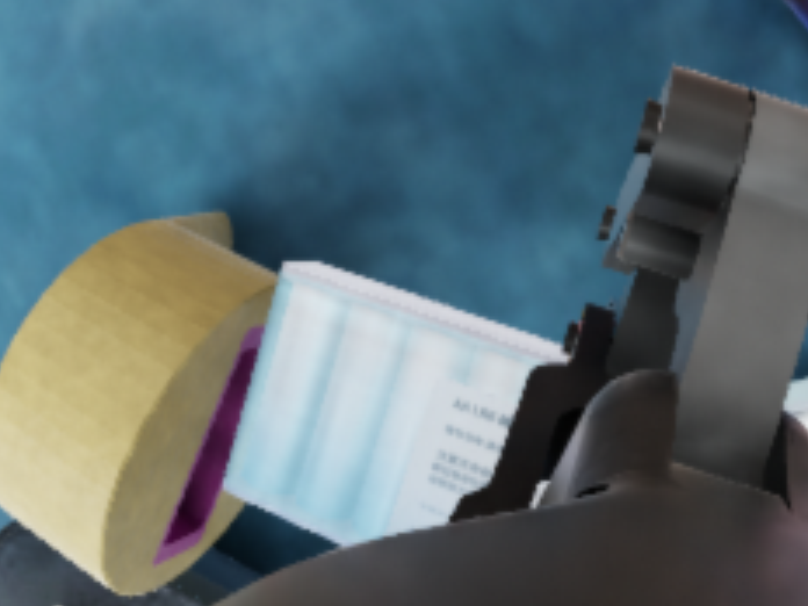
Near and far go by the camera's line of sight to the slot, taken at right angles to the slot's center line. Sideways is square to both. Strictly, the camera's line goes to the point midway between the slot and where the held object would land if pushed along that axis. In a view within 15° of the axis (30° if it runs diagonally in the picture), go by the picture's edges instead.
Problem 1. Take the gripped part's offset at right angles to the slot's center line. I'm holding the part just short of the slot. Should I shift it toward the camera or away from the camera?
I should shift it away from the camera.

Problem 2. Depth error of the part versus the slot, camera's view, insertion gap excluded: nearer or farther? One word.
nearer

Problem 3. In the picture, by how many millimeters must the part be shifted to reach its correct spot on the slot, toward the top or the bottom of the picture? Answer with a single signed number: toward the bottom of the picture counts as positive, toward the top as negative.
+20.6 mm

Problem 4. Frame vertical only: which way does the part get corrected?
Toward the bottom

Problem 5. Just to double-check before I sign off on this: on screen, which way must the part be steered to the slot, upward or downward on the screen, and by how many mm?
Downward, 20.6 mm

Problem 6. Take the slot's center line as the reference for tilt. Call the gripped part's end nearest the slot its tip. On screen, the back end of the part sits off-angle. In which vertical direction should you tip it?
Down

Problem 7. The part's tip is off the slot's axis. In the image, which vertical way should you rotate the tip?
Up

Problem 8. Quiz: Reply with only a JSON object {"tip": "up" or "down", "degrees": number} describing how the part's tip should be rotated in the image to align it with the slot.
{"tip": "up", "degrees": 6}

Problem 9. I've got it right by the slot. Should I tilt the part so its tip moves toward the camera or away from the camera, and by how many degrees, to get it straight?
Tip toward the camera, 5°
